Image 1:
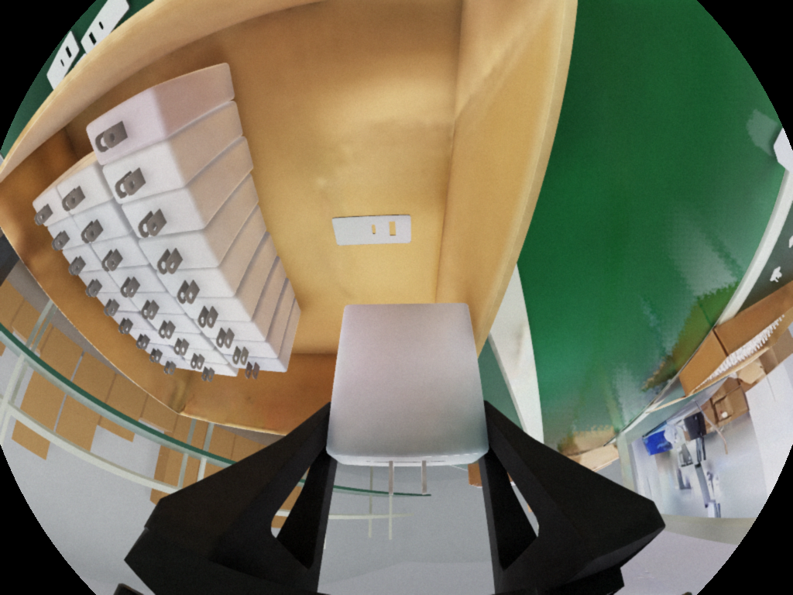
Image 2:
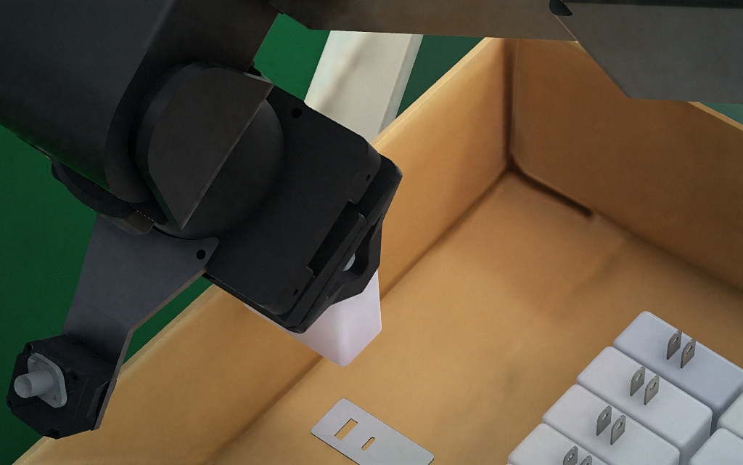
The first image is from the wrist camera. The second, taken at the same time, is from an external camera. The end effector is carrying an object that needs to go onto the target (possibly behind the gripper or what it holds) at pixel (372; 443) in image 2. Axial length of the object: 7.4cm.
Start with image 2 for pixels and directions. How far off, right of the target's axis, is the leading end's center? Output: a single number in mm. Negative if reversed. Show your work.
Leading end at [312, 315], target at [372, 443]
Gap along the axis ≈ 77.3 mm
Pushed straight on, it lands at [324, 427]
Its miss has a component of 46.0 px left
Scale that way ≈ 2.36 px/mm
Offset = 46.0 / 2.36 = 19.5 mm
=> -19.5
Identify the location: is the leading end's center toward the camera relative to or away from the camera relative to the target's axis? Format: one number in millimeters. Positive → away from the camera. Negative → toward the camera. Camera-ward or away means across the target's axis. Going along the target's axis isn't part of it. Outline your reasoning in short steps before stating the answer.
Image 2: leading end at [312, 315], target at [372, 443]
Image 1: leading end at [406, 321], target at [371, 230]
Let g be the gap along the axis, d the offset away from image 2's camera, and s the offset to the right in image 2
s ≈ -19.5 mm
In image 2 it looks 52.2 mm out along the axis: 0.57 g + 0.82 d + 0.02 s = 52.2
In image 1 it looks 19.9 mm across the axis (right is positive): 0.81 d - 0.58 s = 19.9
Solving: g = 77.0 mm, d = 10.6 mm
=> +10.6
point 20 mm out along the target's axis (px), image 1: [369, 250]
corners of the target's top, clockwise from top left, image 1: [330, 218], [411, 214], [411, 243], [336, 245]
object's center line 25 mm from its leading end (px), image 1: [407, 371]
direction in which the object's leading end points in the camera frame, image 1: [0.01, -0.76, 0.65]
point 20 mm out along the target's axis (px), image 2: [370, 416]
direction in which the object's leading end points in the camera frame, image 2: [0.05, 0.64, 0.77]
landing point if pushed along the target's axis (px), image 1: [404, 222]
